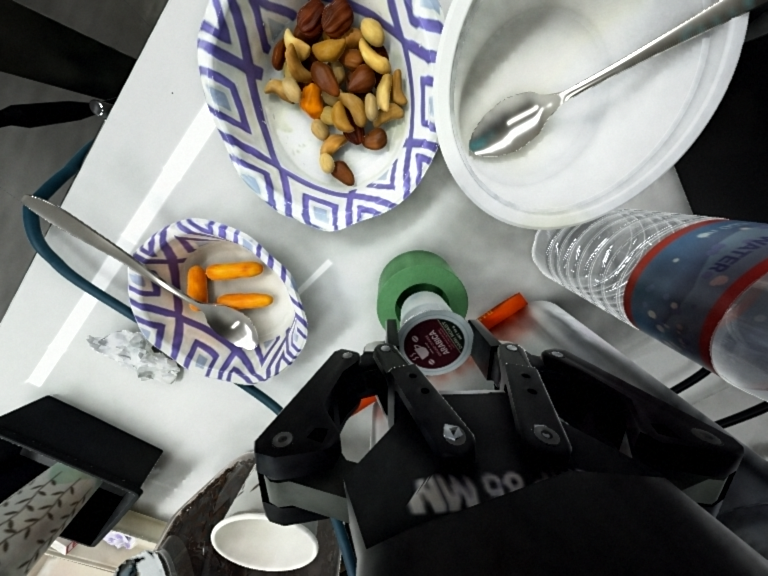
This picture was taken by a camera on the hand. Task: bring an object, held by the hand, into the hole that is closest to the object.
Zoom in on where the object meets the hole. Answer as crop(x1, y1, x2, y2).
crop(360, 270, 460, 370)
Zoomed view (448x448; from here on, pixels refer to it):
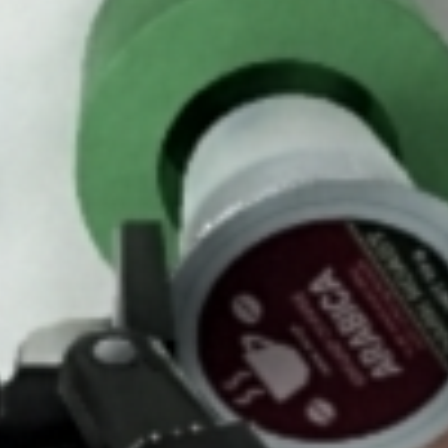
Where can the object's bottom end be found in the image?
[285, 185]
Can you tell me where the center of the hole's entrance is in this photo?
[278, 172]
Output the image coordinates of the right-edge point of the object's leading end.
[384, 158]
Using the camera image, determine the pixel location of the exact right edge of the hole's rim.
[399, 140]
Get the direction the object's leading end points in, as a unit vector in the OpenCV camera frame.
[0.00, -0.39, 0.92]
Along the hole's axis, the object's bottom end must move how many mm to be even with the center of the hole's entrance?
1 mm
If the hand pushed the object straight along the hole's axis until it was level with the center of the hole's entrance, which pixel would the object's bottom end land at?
[284, 181]
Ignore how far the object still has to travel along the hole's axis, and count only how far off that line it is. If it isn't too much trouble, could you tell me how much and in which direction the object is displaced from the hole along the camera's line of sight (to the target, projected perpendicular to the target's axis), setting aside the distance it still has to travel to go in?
2 mm away from the camera
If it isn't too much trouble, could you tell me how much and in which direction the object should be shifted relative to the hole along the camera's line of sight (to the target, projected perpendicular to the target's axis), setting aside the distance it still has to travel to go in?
2 mm toward the camera
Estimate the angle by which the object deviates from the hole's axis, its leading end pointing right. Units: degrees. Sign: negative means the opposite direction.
-1
